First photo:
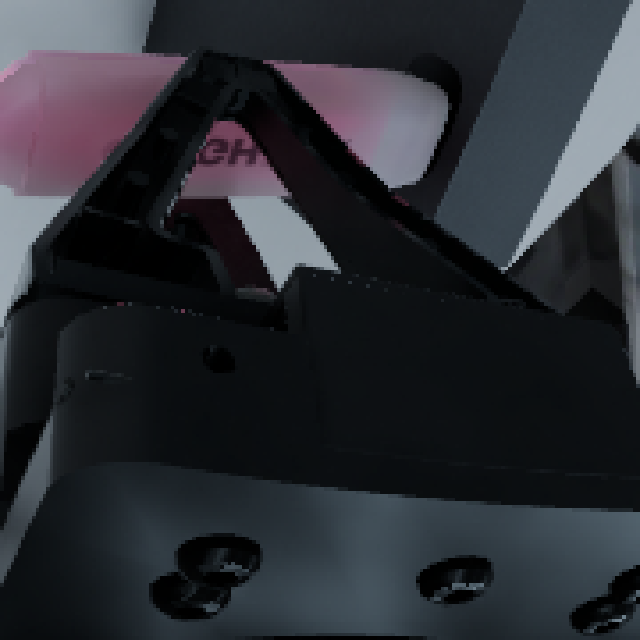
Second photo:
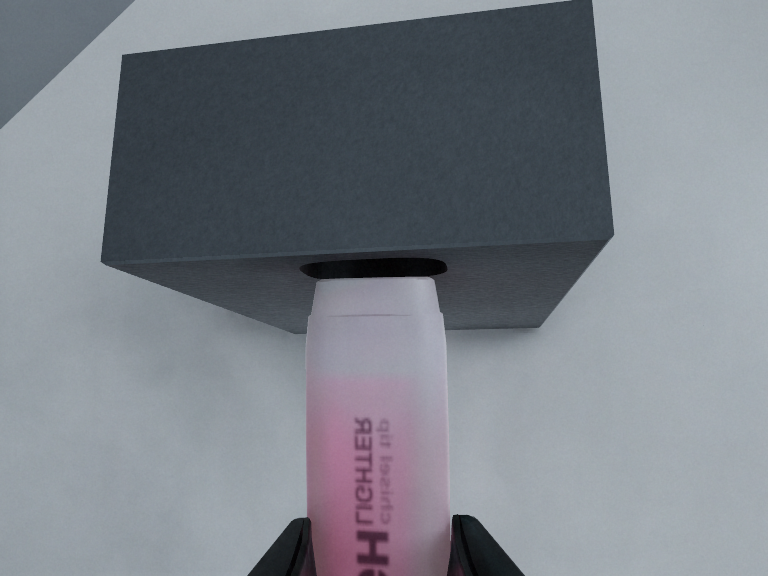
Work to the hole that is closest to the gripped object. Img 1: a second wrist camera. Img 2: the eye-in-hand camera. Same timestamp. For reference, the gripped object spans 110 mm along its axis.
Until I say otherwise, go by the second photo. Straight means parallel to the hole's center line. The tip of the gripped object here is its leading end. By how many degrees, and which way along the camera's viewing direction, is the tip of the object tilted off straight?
11° toward the camera
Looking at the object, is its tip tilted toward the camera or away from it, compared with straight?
toward
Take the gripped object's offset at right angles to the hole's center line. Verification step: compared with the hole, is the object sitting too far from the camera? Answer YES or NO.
NO
